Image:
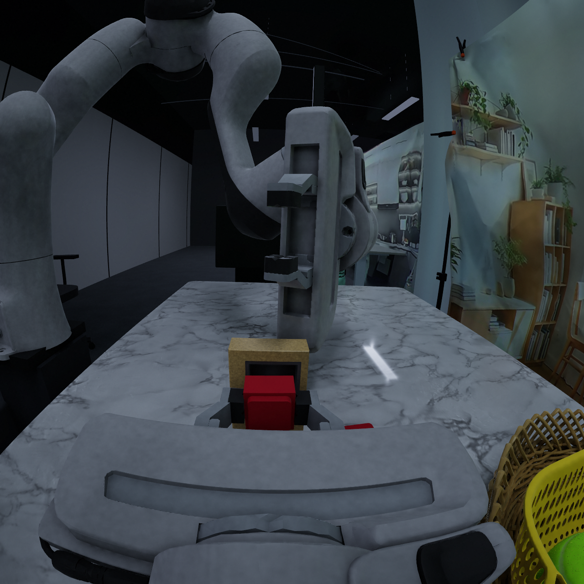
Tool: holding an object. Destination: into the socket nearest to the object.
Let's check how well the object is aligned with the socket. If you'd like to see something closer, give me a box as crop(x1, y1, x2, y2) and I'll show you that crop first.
crop(220, 340, 320, 440)
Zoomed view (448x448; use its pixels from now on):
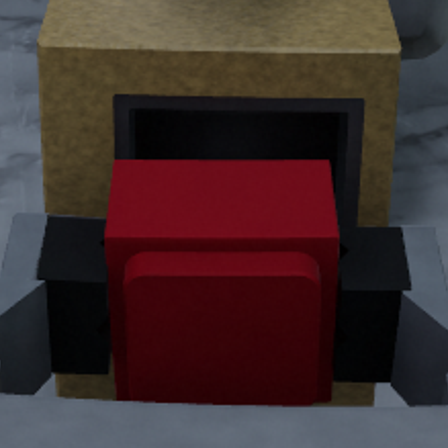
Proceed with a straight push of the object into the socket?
Not yet. Tilt the object's rear end 4° nearer to the camera, pivoting on its leading end. Shift the object 2.4 mm to the right. Then guide it straight in.
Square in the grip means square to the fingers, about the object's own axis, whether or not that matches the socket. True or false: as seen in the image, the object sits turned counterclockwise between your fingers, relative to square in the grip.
True
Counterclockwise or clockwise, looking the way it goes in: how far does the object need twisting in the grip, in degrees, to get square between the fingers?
clockwise, 2 degrees
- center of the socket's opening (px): (237, 203)
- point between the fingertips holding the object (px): (223, 251)
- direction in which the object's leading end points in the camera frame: [-0.07, -0.31, 0.95]
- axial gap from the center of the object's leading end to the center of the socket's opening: 12.4 mm
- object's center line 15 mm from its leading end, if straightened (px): (222, 301)
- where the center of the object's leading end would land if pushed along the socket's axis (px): (222, 202)
